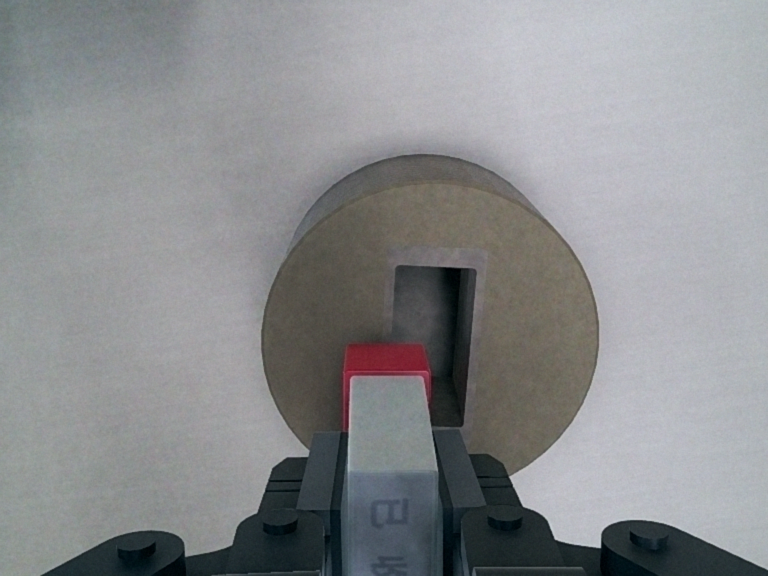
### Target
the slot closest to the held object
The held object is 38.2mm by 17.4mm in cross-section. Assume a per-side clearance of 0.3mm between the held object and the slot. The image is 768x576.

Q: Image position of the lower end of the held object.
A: (384, 424)
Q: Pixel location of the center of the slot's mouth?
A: (430, 348)
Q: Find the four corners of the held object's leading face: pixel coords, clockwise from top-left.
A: (346, 343), (423, 343), (421, 502), (346, 503)
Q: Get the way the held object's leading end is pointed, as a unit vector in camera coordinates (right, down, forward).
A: [-0.02, -0.18, 0.98]
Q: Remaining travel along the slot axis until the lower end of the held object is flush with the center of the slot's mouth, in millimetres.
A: 4.1 mm
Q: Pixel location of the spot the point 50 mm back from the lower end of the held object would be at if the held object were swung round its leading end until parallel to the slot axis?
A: (386, 559)
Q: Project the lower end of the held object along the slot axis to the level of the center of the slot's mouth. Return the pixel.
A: (384, 416)
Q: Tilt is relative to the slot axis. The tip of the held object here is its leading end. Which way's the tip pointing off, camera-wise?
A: Away from the camera.
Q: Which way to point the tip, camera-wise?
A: Toward the camera.
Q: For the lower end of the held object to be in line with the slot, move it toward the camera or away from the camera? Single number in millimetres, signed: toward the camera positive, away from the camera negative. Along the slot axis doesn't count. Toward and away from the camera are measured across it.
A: 15.9
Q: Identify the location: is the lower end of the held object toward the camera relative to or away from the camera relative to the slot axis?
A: Away
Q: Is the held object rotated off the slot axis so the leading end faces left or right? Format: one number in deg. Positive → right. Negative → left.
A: -1
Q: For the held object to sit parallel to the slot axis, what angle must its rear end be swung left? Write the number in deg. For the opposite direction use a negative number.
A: 1
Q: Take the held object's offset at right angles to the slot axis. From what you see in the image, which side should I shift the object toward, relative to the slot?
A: The right
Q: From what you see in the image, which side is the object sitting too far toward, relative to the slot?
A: The left
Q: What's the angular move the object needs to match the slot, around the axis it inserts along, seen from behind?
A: 2 degrees clockwise
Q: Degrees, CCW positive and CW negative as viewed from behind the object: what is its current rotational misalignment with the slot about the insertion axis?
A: 2°
